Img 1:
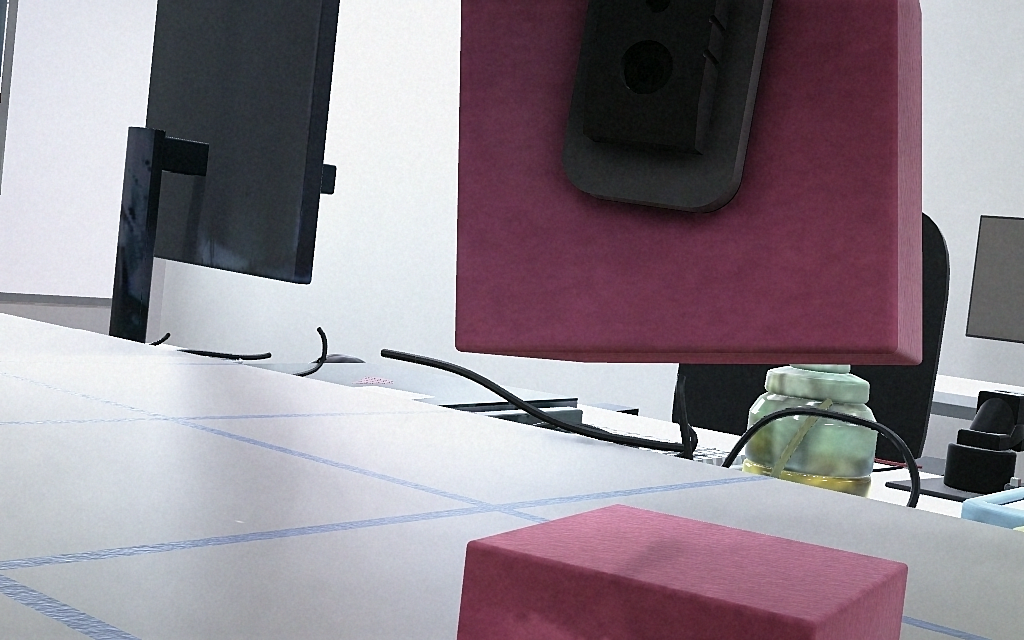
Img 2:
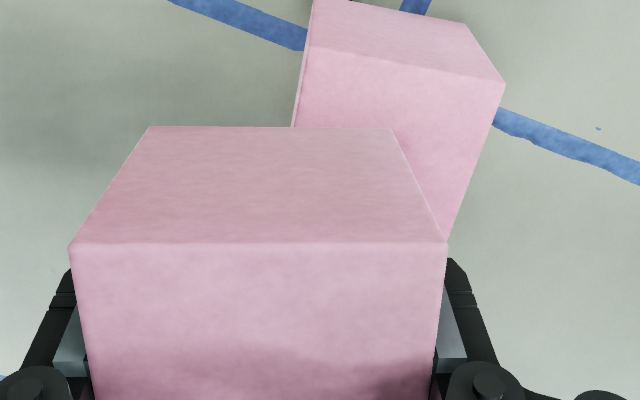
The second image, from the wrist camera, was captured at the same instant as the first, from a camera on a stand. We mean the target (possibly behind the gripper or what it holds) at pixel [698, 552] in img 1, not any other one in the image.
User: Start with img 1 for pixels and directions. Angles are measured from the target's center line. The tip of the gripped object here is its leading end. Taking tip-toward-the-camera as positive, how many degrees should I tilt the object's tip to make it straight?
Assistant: -5 degrees

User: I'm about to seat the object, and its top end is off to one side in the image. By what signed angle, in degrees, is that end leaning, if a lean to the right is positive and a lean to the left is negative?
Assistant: -6°

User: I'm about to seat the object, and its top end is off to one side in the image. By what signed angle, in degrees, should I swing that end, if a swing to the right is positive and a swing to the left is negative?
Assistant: 6°

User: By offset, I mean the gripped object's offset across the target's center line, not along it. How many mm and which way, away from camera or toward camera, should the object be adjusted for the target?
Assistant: 31.9 mm away from the camera.

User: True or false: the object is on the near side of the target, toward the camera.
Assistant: True

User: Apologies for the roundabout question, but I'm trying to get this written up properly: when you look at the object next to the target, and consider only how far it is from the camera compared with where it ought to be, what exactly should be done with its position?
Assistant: Move it farther from the camera

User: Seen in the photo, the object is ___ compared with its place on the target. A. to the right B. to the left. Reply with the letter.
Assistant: B

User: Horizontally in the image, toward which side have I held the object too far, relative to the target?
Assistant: The left.
